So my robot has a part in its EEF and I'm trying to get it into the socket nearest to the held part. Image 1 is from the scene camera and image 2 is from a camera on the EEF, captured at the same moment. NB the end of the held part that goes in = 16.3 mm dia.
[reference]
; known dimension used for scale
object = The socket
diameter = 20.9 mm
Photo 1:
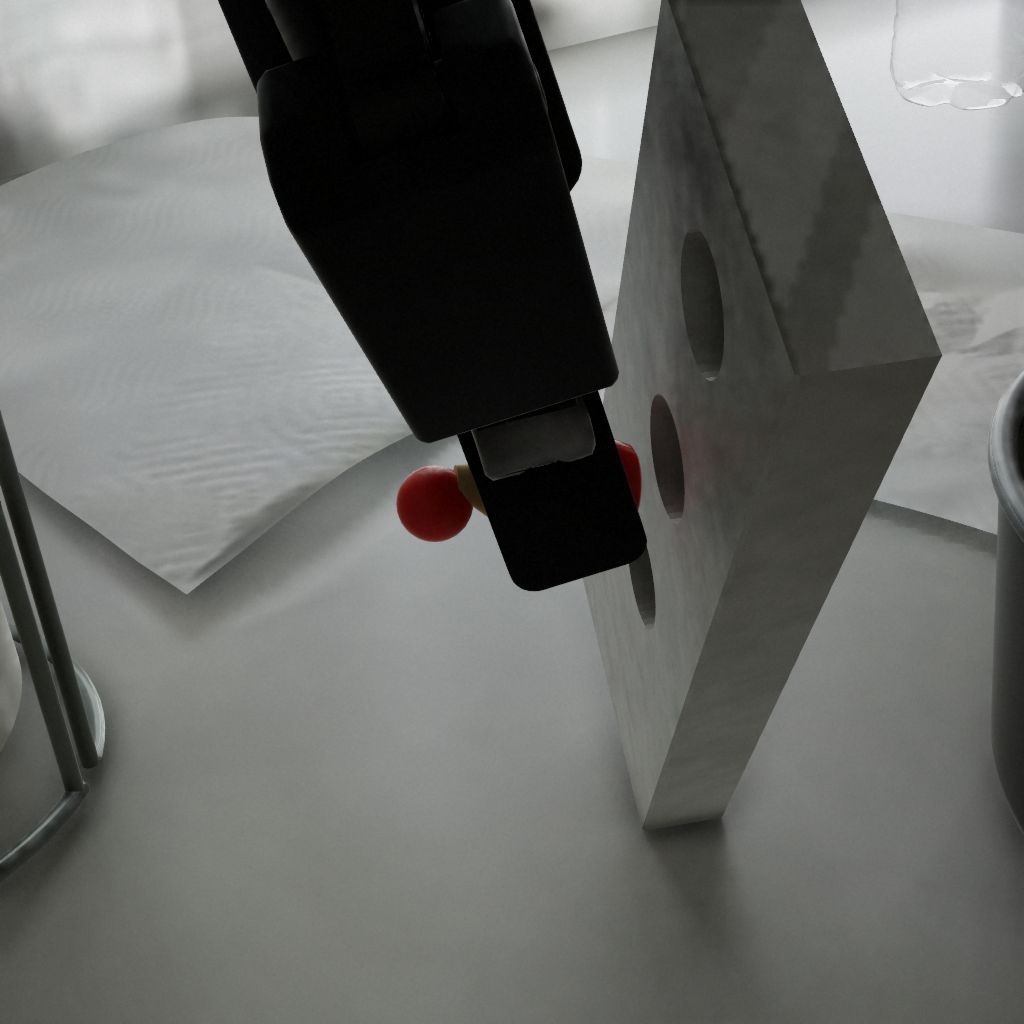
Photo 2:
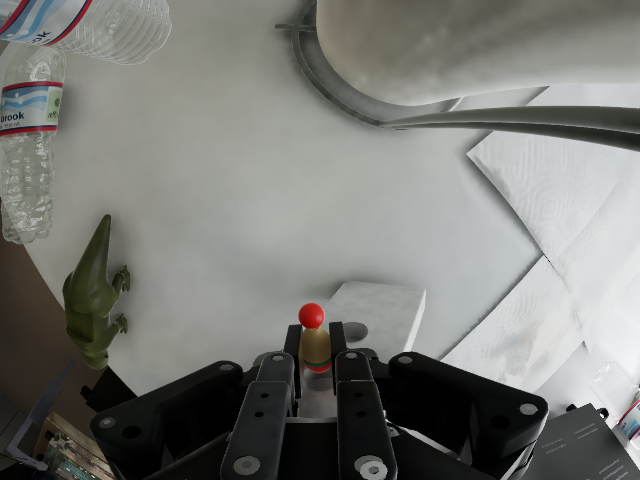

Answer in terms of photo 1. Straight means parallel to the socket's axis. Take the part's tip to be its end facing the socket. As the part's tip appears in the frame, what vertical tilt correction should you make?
Tip tilted up
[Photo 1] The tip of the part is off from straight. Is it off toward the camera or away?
away
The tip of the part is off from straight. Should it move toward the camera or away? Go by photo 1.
toward
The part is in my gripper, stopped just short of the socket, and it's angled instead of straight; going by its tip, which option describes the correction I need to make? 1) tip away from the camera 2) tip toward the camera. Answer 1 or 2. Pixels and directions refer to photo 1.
2
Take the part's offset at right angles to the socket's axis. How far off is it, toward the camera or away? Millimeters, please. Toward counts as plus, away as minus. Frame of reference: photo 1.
-1.6 mm
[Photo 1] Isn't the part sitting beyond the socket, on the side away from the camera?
Yes
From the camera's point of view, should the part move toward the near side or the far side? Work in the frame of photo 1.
Toward the near side.
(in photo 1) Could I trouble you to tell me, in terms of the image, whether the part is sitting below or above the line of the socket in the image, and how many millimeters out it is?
Below, 3.1 mm
